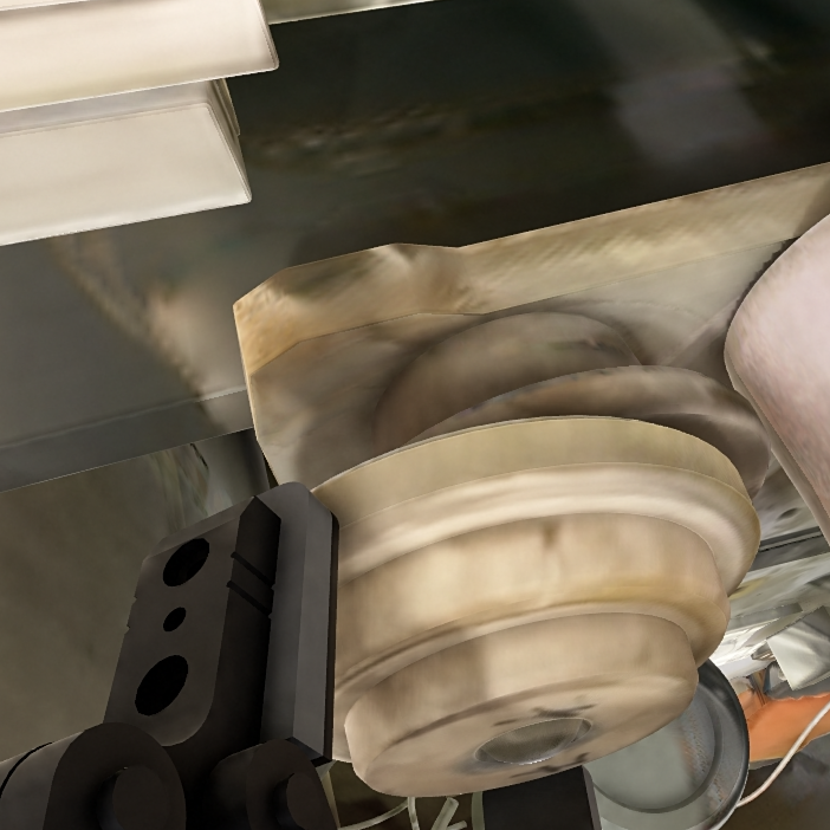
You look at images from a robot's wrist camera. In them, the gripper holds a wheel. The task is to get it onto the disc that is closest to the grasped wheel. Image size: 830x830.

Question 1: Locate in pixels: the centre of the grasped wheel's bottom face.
(490,573)

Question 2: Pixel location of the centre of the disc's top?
(555,552)

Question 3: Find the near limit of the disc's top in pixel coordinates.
(527,441)

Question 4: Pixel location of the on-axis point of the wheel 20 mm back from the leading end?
(516,674)

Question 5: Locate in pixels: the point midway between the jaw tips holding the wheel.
(424,648)

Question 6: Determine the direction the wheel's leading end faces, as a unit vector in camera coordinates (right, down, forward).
[-0.24, -0.82, 0.51]

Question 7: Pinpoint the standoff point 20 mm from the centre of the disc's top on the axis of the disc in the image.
(588,642)

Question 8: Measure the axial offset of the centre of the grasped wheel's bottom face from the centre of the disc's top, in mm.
5

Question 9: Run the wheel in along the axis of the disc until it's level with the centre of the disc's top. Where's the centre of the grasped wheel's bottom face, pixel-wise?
(482,549)

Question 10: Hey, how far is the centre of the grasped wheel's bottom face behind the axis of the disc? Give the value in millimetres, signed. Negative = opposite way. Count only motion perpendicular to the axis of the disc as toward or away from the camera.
-14

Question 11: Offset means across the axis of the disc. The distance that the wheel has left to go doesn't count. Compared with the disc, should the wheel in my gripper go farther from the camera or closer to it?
It should go farther from the camera.

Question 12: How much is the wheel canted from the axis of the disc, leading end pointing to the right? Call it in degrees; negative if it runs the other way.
3

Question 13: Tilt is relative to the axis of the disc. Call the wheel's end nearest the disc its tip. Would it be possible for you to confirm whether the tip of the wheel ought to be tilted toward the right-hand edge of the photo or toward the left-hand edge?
It ought to be tilted toward the left-hand edge.

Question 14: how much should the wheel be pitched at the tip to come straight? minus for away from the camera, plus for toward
+4°

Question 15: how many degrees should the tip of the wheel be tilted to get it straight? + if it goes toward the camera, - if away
+4°
